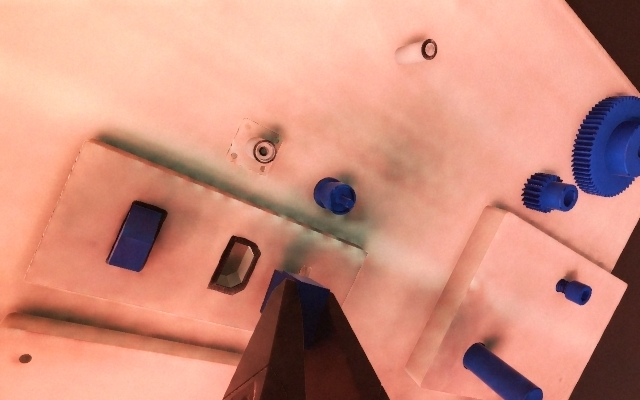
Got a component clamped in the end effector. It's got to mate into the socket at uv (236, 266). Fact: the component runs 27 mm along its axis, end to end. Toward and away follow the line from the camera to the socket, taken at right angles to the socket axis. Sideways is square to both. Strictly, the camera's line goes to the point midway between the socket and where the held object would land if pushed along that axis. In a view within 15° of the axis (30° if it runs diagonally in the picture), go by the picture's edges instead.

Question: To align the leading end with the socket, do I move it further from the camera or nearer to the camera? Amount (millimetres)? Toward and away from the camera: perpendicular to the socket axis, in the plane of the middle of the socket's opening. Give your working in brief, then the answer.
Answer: Leading end at (276, 292), socket at (236, 266)
Gap along the axis ≈ 5.3 mm
Pushed straight in, it lands at (273, 287)
Its miss has a component of 35.4 px further from the camera
Scale that way ≈ 2.19 px/mm
Offset = 35.4 / 2.19 = 16.2 mm
Answer: 16.2 mm nearer
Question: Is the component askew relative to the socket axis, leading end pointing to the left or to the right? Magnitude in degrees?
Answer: 9° left
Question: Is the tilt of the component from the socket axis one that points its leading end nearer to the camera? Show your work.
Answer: Leading end at (276, 292)
20 mm back along its center line: (297, 309)
If it were straight, that would be at (292, 319)
The difference has a component of 5.9 px nearer to the camera
At about 2.37 px/mm, that's 5.9 / 2.37 = 2.5 mm
Its back end leans asin(2.5 / 20) = 7° that way, so its leading end points further from the camera
Answer: No
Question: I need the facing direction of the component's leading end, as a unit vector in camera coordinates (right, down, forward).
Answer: [-0.46, -0.05, 0.88]
